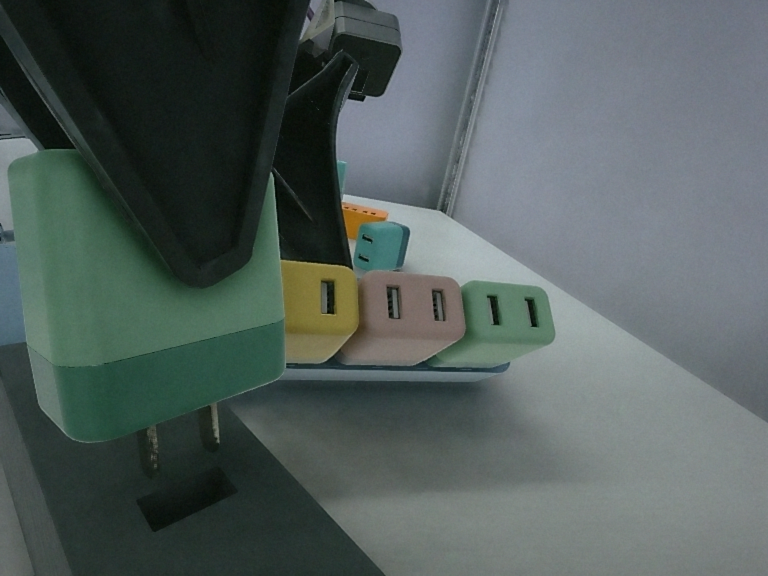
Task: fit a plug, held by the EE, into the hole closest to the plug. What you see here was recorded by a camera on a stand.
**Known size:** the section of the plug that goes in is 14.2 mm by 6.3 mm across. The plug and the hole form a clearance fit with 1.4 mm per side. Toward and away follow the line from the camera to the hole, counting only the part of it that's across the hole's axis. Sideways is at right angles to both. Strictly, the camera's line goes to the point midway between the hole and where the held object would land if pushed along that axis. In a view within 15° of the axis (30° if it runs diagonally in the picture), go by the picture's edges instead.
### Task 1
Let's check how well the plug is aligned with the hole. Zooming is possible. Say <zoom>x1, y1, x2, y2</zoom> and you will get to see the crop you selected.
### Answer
<zoom>0, 126, 450, 576</zoom>
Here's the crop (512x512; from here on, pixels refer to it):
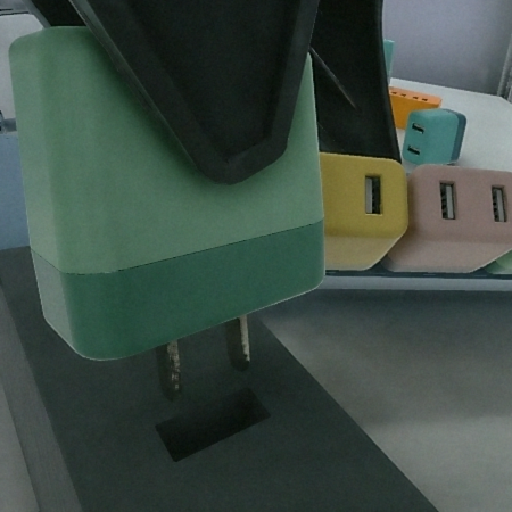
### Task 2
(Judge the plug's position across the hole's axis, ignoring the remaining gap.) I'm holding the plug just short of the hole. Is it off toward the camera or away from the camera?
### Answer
It's off away from the camera.
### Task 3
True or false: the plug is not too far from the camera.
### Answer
False
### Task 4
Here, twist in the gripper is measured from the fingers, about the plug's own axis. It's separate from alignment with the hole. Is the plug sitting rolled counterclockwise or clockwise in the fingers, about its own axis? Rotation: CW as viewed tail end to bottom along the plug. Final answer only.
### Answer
Counterclockwise
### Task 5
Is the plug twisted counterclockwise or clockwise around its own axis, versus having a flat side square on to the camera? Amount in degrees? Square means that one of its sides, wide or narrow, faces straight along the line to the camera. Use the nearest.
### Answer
Counterclockwise, 23.1°
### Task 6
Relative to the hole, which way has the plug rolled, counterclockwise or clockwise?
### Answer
Counterclockwise
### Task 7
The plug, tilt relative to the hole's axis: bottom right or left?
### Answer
Right
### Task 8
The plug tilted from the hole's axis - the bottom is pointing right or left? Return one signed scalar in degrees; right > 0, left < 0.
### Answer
7.9
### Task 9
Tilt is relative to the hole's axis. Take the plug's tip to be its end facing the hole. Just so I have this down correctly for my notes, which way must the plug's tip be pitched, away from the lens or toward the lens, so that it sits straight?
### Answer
Away
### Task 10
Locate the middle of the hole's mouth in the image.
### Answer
x=215, y=420
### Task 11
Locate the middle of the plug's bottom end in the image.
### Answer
x=207, y=382
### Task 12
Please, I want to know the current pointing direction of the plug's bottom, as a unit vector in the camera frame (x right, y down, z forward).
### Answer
[0.01, 0.98, 0.18]
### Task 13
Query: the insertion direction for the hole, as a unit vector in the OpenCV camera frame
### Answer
[-0.20, 0.93, 0.32]
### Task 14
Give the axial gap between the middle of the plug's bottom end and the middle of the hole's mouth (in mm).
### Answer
3.1 mm
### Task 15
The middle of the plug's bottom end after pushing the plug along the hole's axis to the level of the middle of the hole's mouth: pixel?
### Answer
x=206, y=396
